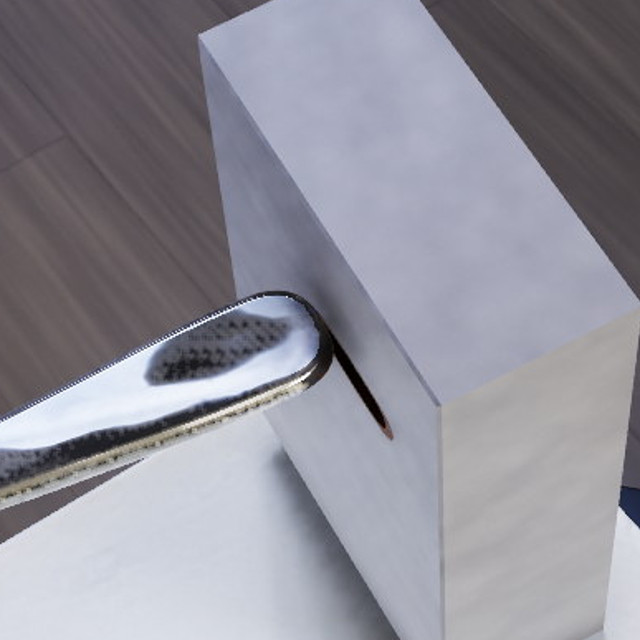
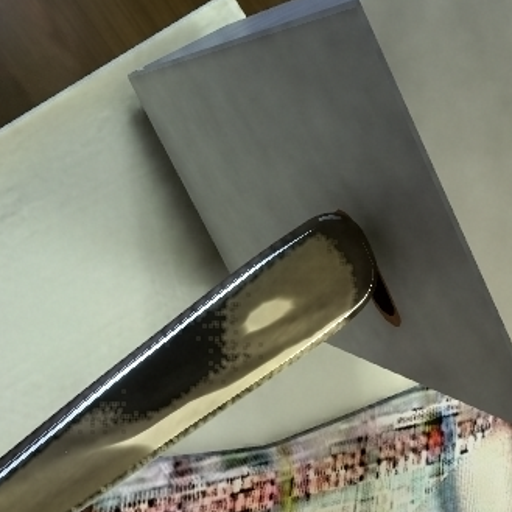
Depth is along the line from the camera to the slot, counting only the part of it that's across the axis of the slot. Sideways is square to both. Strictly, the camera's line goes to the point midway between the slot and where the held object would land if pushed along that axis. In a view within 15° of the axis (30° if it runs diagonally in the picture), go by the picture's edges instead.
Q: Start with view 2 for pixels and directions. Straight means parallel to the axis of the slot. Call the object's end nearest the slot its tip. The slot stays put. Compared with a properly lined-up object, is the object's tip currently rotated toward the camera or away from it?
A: The tip is rotated 3° away from the camera.
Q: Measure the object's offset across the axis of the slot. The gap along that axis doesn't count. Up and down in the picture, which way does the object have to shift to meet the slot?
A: Down
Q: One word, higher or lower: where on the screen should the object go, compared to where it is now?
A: lower
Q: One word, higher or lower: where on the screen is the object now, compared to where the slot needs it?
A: higher
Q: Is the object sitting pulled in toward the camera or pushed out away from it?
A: Pulled in toward the camera, 9 mm.
